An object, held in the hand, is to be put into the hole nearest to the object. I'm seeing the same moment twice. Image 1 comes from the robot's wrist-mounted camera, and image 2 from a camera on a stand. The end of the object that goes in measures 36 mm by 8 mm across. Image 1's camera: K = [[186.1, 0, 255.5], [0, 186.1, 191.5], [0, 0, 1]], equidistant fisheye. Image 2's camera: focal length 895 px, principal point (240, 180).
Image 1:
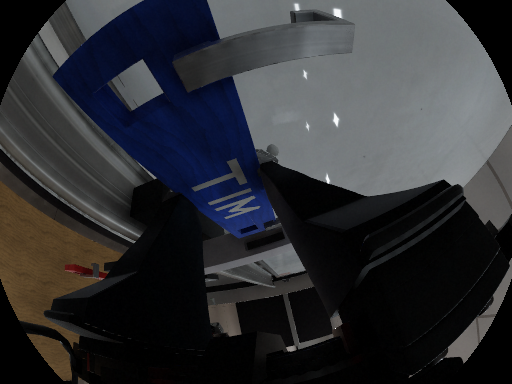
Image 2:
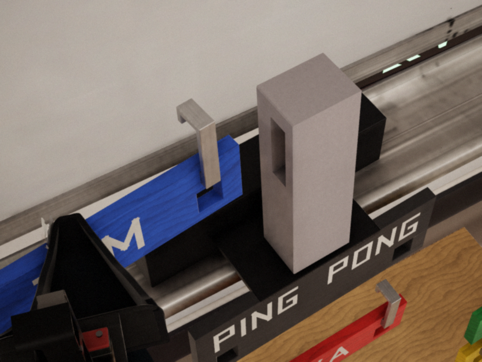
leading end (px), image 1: (256, 228)
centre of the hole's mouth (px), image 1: (263, 239)
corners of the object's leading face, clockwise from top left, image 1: (236, 230), (274, 217), (277, 225), (238, 238)
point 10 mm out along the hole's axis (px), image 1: (261, 236)
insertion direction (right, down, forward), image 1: [0.21, 0.47, 0.86]
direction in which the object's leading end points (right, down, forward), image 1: [0.18, 0.41, 0.90]
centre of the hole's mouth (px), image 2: (278, 153)
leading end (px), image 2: (236, 165)
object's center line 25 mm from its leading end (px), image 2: (191, 192)
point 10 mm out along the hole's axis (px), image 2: (260, 162)
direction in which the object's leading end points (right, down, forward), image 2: [0.80, -0.49, 0.35]
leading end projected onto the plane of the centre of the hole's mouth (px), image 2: (271, 146)
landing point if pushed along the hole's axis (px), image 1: (260, 234)
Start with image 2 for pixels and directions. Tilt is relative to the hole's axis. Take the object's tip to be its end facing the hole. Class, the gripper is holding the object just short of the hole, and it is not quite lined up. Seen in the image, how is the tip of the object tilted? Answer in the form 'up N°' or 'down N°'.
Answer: up 3°
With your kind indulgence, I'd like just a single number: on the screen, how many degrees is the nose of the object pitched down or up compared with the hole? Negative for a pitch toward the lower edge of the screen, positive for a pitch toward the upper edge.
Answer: +3°
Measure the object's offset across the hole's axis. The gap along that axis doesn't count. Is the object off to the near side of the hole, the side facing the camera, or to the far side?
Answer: far
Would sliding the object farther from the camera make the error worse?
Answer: Yes
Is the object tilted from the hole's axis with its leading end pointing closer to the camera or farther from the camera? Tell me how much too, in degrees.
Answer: 3° farther
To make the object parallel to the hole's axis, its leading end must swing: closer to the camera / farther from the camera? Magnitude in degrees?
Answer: 3° closer
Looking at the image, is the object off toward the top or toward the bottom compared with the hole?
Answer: It's off toward the top of the image.
